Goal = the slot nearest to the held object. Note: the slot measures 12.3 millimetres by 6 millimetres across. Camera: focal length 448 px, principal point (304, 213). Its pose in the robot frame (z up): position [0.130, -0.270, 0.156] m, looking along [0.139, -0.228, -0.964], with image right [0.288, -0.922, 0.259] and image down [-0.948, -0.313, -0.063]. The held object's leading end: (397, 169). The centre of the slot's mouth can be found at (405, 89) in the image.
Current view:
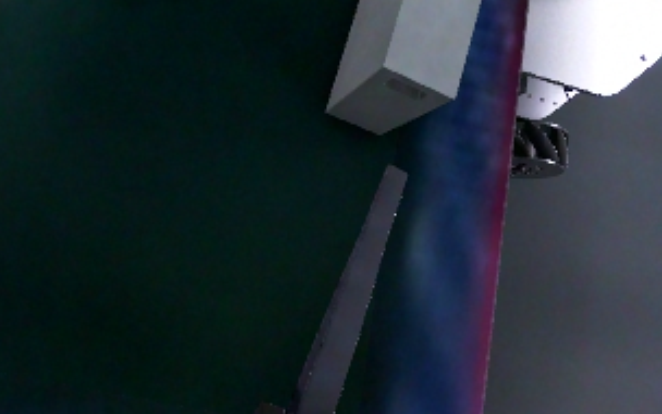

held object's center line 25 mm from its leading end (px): (368, 250)
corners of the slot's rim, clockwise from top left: (382, 84), (392, 77), (429, 94), (417, 100)
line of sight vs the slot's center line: 64°
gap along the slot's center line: 22.7 mm
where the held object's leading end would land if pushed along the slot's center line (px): (417, 98)
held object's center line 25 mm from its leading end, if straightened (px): (375, 252)

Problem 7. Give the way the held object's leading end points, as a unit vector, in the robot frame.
[1.00, -0.07, 0.04]

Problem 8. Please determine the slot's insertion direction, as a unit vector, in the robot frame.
[1.00, 0.00, 0.00]

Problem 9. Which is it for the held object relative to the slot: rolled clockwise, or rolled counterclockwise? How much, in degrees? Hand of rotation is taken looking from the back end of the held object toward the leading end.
Can't tell exactly from this view: probably between 36° clockwise and 5° clockwise. A closer look or another angle would help.

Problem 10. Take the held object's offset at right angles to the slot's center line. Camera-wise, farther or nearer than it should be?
Farther

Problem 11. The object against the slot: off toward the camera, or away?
away

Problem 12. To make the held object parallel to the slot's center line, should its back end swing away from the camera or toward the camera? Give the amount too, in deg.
1° toward

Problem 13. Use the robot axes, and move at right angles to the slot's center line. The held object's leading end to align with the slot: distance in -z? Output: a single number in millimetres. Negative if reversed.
-2.1

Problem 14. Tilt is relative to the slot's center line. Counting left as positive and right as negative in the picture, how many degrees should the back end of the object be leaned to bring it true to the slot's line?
-4°
